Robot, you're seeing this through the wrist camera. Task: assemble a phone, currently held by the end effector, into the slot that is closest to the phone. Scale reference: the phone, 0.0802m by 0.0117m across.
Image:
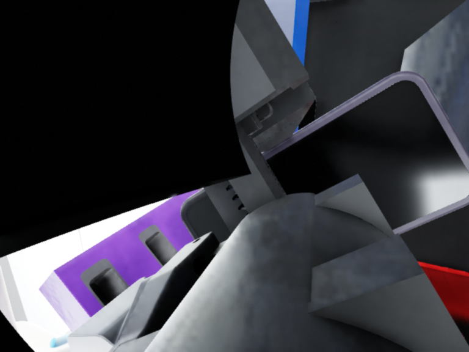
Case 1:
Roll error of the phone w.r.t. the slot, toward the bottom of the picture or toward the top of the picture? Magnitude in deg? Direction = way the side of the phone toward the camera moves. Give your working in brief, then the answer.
Across its leading end, its midline runs from (181, 214) to (230, 293)
Matched to the slot, that would run from (181, 214) to (230, 293)
So it's rolled about 0°
Final answer: 0°
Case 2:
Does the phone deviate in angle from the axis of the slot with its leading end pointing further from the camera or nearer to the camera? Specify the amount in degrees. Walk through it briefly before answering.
If it were straight, the phone would be seen about 45° from end-on
It's seen about 60° from end-on
Its rear end leans 60 - 45 = 15° further from the camera, so its leading end points nearer to the camera
Final answer: 15° nearer
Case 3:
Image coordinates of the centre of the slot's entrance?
(187, 279)
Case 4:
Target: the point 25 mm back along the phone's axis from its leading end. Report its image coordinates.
(235, 238)
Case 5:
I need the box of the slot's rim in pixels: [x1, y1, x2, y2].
[143, 230, 228, 333]
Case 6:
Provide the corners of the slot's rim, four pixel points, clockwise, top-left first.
(143, 241), (158, 230), (228, 316), (217, 333)
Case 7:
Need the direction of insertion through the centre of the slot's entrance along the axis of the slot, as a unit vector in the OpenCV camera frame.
[-0.65, 0.56, 0.52]
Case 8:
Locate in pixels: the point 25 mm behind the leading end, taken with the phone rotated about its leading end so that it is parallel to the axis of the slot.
(228, 237)
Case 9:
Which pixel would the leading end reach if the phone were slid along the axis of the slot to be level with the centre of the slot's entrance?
(181, 270)
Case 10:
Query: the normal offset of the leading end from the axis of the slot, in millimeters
7.7
